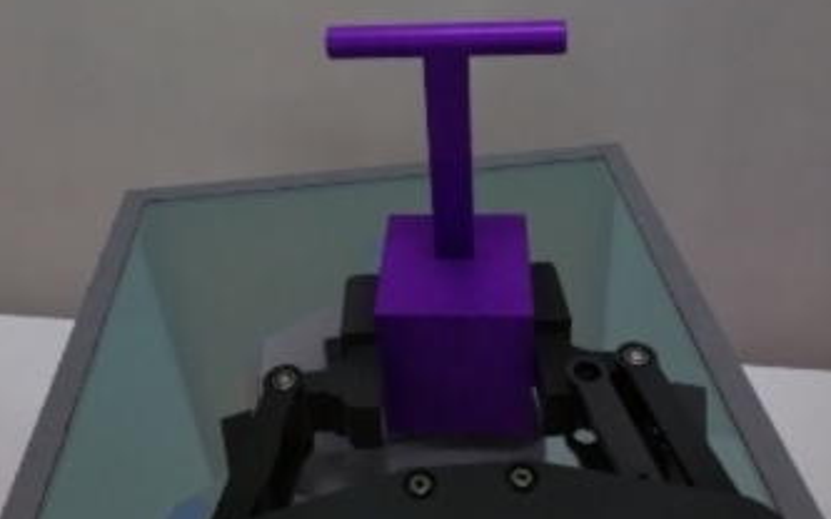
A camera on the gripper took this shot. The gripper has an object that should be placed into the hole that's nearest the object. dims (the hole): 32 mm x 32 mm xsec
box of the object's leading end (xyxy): [386, 325, 531, 436]
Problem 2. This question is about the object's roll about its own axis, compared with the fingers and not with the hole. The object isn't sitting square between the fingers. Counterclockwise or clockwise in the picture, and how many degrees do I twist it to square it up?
Counterclockwise, 6°
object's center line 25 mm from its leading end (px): (456, 292)
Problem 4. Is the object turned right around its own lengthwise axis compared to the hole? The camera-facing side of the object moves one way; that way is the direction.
no
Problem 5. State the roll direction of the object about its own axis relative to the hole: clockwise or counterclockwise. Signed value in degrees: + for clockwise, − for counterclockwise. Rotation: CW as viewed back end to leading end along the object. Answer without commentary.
10
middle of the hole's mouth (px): (392, 383)
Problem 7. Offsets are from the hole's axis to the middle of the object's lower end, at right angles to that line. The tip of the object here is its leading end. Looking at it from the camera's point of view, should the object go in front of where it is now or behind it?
behind
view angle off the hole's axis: 40°
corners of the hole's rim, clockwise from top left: (323, 338), (451, 322), (472, 434), (323, 453)
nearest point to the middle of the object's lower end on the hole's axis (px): (391, 369)
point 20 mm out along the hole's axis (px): (385, 320)
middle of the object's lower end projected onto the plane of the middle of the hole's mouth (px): (460, 390)
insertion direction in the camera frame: [0.06, 0.87, 0.50]
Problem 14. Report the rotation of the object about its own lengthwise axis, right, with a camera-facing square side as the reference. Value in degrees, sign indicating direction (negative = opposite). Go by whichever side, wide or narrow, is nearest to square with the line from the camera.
-3
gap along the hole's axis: 4.6 mm
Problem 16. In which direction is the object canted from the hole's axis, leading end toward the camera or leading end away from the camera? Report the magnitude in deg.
1° toward
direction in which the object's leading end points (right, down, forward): [0.06, 0.87, 0.49]
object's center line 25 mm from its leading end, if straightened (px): (456, 294)
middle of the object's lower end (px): (460, 376)
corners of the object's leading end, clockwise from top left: (399, 325), (524, 327), (531, 436), (386, 433)
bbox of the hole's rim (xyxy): [323, 322, 472, 453]
